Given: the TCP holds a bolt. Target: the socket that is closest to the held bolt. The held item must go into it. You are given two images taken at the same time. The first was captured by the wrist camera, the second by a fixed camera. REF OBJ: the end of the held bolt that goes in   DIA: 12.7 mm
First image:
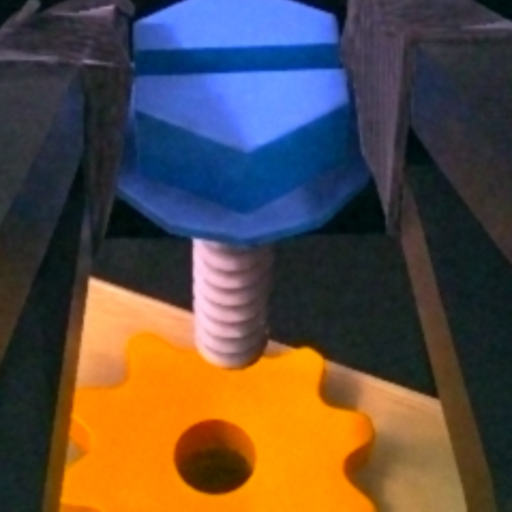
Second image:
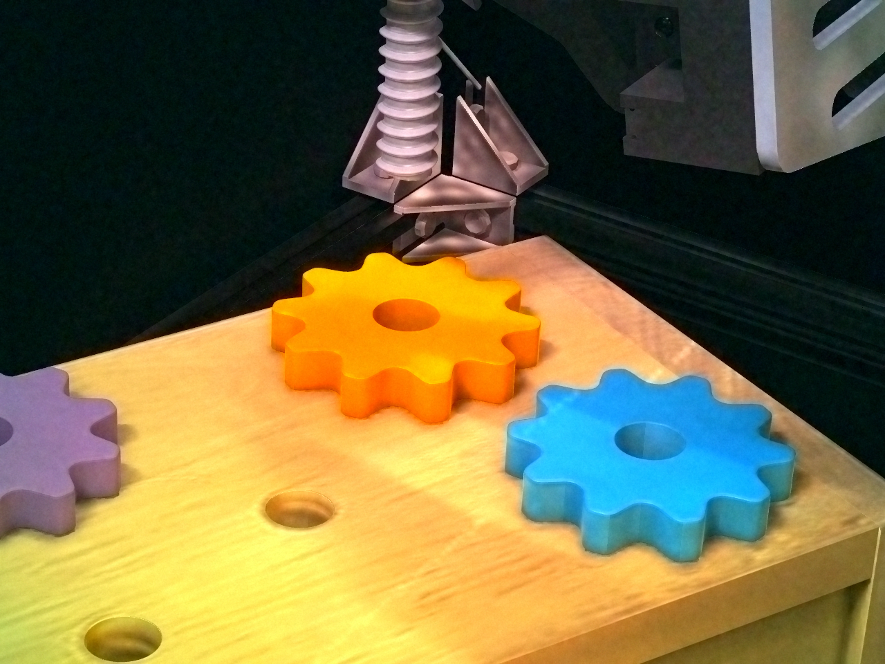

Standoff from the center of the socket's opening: 30.5 mm
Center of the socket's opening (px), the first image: [215, 455]
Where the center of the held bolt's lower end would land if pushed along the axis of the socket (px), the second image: [398, 305]

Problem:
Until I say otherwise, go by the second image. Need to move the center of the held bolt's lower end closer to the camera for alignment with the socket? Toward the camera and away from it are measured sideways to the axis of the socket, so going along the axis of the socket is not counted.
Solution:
Yes

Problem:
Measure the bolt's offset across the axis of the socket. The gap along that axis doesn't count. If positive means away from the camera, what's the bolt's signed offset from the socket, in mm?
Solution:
+3.4 mm

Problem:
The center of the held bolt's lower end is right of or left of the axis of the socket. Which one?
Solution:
Left

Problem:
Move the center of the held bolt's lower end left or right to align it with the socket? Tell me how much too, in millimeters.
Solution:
Right, 1.5 mm
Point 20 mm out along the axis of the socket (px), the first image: [217, 393]
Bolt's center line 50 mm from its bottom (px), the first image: [237, 112]
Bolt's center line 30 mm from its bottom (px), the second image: [408, 30]
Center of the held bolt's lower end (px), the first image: [232, 338]
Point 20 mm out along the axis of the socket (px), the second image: [409, 226]

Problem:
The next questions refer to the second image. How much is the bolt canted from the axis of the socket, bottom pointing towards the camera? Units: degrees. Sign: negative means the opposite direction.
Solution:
-1

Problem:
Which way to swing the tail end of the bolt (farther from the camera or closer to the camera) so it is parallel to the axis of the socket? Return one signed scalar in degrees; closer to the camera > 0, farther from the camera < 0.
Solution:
-1
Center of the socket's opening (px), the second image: [406, 314]
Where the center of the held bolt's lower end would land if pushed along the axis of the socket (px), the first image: [227, 438]
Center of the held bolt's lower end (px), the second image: [404, 170]
